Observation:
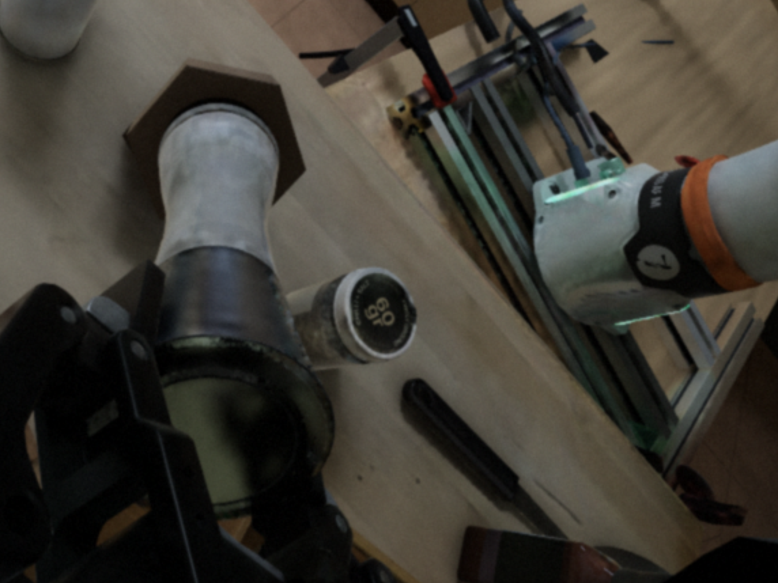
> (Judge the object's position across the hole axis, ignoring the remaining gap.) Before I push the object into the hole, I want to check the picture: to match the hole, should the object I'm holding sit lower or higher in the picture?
lower
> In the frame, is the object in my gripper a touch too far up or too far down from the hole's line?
up
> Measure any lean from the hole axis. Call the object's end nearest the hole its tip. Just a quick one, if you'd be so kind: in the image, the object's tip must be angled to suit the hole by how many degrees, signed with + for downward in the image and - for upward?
+8°
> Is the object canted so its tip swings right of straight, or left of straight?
Right
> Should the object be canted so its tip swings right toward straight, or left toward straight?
Left
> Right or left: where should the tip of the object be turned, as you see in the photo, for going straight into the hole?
left
